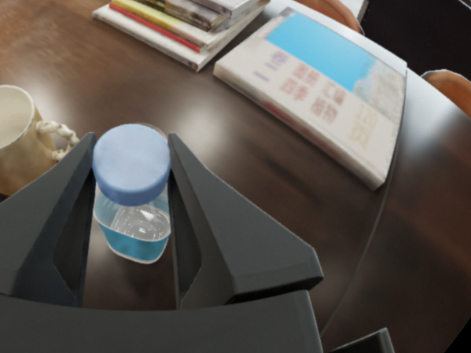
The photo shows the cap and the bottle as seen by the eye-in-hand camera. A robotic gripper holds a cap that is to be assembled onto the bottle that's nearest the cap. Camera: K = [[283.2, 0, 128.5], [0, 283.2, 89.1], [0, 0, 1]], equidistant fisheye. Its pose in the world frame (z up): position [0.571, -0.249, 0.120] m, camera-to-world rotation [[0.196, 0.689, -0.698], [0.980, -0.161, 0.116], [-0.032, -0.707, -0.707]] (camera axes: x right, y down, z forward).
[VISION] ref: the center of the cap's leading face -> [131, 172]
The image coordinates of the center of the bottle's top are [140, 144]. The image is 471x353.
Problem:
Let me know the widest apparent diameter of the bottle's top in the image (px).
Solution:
57

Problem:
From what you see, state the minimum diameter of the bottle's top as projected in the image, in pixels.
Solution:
47

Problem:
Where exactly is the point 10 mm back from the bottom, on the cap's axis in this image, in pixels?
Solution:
[131, 162]

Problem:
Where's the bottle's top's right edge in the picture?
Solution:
[168, 143]

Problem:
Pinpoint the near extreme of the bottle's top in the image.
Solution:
[140, 169]

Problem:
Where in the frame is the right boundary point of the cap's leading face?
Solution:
[168, 171]

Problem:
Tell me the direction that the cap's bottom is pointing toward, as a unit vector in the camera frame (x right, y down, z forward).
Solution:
[0.02, 0.65, 0.76]

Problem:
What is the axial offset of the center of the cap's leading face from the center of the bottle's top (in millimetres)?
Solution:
4.4

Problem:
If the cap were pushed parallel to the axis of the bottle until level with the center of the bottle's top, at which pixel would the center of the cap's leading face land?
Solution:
[132, 177]

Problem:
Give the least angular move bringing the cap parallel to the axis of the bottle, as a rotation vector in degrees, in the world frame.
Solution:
[0, -4, 0]

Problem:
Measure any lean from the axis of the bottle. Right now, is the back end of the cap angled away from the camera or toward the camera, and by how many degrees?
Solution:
Toward the camera, 4 degrees

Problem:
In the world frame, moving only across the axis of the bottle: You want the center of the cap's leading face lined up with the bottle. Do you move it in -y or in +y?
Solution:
+y

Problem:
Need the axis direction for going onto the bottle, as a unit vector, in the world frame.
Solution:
[0.00, 0.00, -1.00]

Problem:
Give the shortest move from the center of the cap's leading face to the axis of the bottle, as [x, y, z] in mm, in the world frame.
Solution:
[-16.3, 7.2, 0.0]

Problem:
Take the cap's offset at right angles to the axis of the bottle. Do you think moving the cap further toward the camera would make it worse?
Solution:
Yes

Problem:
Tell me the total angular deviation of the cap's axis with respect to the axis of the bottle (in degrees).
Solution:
4
